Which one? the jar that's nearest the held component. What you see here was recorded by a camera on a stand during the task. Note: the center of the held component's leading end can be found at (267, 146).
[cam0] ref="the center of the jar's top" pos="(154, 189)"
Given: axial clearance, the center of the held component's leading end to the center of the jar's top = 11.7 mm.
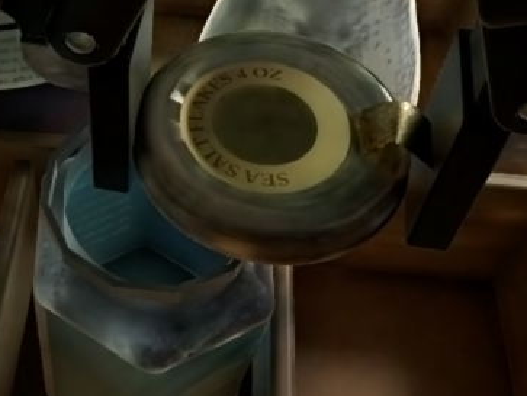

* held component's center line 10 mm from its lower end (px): (274, 112)
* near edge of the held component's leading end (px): (258, 265)
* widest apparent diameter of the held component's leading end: 279 px
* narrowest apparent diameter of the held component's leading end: 214 px
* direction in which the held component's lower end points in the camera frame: [0.02, 0.68, 0.73]
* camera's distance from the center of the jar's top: 17.5 cm
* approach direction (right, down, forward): [0.02, 0.66, 0.75]
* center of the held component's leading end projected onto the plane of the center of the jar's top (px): (260, 182)
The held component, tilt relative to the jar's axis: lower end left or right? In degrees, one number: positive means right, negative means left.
0
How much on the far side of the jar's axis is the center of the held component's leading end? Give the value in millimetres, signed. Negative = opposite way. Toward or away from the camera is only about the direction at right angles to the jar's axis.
5.0
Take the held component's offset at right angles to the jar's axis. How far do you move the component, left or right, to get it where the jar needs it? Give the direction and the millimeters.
19.8 mm left
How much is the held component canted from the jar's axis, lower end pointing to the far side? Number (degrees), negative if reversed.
-1
